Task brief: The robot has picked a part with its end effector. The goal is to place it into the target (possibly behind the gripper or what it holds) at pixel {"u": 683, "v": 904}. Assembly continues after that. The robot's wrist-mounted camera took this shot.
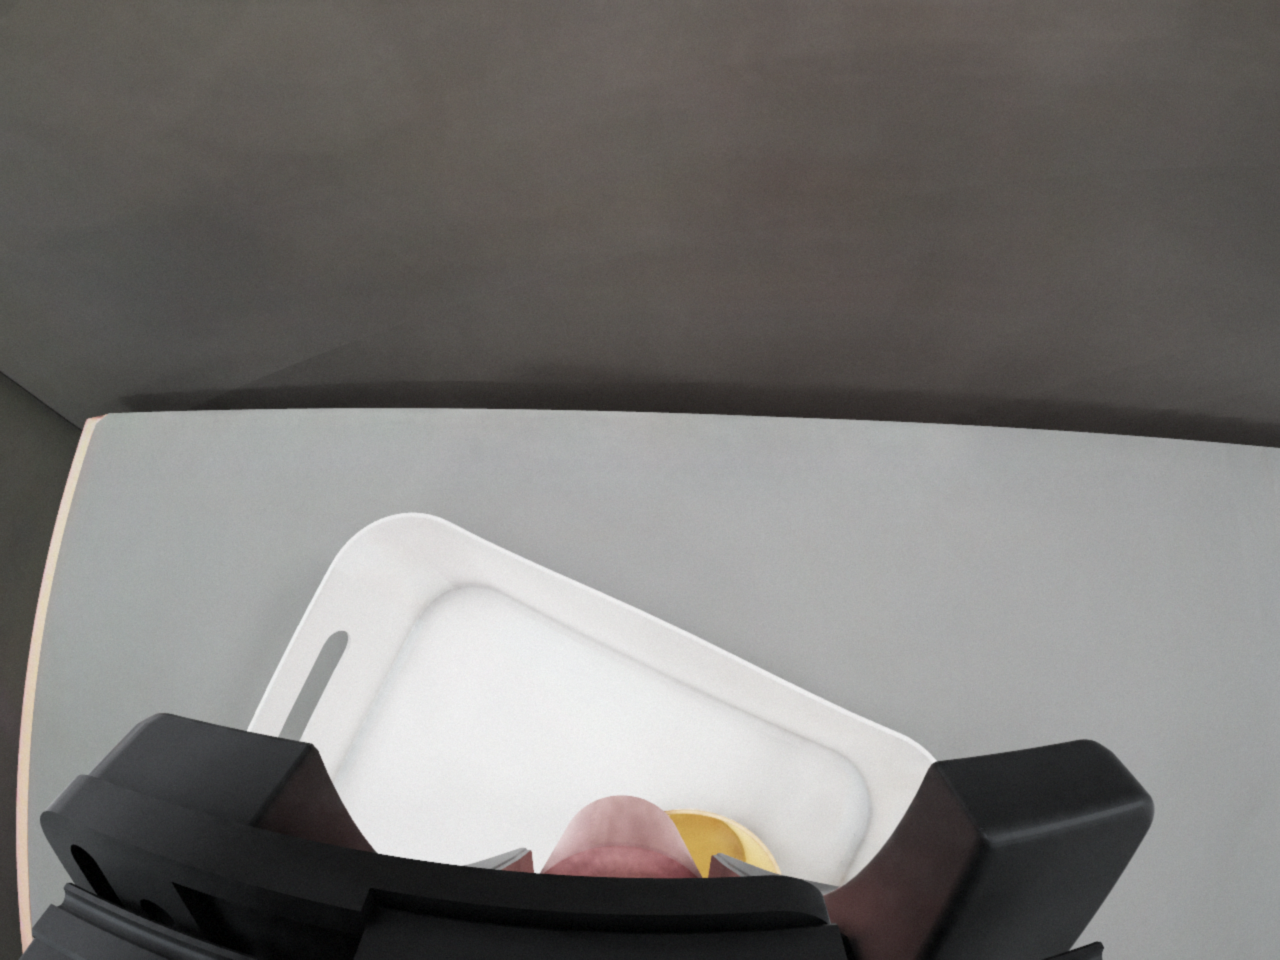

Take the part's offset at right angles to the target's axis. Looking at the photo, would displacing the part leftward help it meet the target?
No
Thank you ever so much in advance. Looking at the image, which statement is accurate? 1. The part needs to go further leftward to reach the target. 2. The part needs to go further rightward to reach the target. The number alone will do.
2
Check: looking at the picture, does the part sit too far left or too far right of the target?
Too far left
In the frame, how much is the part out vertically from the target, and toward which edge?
23 mm, toward the top edge
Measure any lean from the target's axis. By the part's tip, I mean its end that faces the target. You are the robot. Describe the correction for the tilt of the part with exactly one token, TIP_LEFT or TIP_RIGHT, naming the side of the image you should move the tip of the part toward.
TIP_RIGHT
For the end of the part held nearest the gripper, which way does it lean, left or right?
right
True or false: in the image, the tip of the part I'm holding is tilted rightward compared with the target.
False
